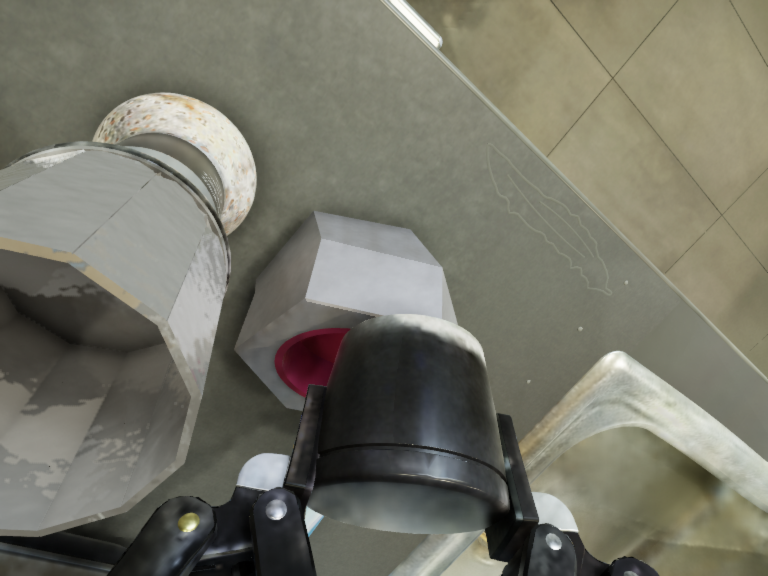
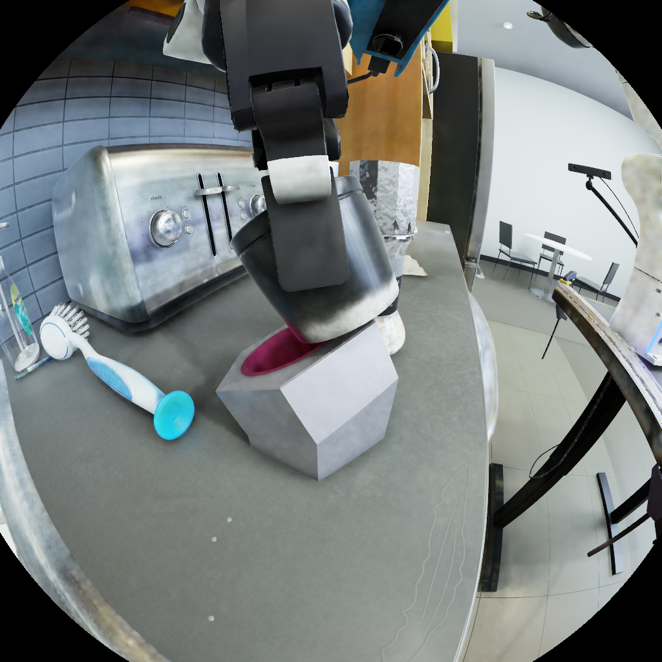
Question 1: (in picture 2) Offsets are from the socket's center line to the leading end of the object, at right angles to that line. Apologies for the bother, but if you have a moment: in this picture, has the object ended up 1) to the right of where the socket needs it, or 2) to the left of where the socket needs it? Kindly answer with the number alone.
1
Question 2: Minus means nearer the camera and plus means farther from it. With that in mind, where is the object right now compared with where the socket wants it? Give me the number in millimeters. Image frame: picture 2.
-21 mm
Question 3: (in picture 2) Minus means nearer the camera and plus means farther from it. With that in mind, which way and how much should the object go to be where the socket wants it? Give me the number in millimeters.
+21 mm
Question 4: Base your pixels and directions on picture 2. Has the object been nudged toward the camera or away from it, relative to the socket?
Toward it
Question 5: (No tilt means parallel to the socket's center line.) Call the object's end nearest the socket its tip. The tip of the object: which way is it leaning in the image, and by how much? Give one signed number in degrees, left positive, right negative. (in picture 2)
-3°
